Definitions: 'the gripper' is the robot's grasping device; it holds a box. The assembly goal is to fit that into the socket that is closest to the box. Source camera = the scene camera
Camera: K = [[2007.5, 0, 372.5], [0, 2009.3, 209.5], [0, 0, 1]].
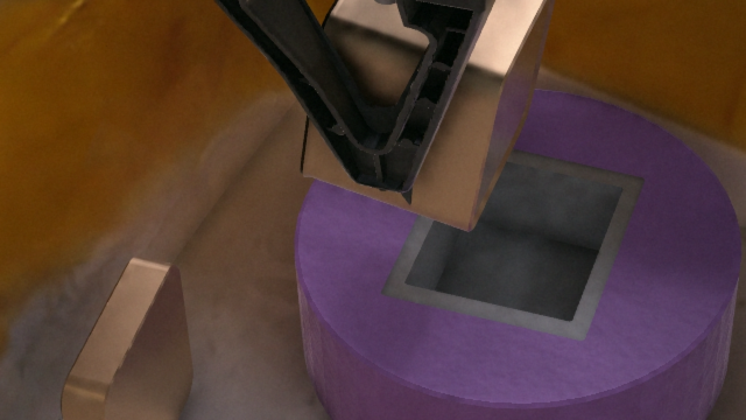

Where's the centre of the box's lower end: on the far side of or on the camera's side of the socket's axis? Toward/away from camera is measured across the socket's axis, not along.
camera's side

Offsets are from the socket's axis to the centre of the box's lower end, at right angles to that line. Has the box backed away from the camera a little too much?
No

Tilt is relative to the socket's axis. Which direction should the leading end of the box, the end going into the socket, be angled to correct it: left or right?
right

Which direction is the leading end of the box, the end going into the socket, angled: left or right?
left

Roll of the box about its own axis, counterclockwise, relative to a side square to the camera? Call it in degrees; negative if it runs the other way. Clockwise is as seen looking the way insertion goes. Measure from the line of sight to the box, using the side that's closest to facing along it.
-12

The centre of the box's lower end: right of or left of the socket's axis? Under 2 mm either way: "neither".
left

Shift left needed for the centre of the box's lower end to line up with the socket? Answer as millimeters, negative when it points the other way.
-23

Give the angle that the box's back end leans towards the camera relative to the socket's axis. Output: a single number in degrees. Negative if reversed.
0

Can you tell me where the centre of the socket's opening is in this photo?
(516,234)

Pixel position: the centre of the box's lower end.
(415,151)

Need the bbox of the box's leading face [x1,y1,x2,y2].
[300, 69, 525, 239]

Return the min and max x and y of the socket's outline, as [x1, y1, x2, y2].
[403, 152, 624, 323]

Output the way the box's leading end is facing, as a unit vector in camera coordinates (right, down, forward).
[-0.12, 0.70, 0.71]

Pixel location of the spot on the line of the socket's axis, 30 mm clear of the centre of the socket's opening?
(517,143)

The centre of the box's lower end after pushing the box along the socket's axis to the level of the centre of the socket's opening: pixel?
(419,252)

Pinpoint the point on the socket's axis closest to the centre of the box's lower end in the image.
(517,132)
